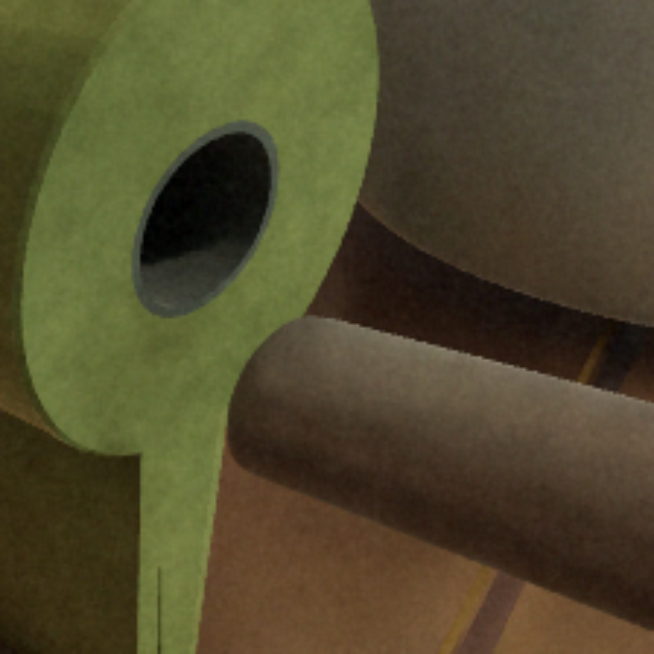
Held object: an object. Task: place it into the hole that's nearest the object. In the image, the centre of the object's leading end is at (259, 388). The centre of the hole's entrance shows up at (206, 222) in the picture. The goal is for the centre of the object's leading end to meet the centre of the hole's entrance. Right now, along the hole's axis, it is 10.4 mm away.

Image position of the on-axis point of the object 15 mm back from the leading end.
(452, 450)
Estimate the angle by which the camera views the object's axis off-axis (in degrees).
60
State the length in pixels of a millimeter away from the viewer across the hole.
8.0
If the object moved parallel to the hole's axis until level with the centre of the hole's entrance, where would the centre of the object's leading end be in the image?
(156, 345)
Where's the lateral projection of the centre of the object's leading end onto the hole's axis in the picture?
(319, 257)
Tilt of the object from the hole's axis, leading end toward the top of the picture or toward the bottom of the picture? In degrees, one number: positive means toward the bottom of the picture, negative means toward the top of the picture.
3
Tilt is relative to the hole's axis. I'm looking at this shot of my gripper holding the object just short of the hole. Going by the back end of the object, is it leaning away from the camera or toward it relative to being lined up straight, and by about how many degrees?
Away from the camera, 2°
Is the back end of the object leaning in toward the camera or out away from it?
away
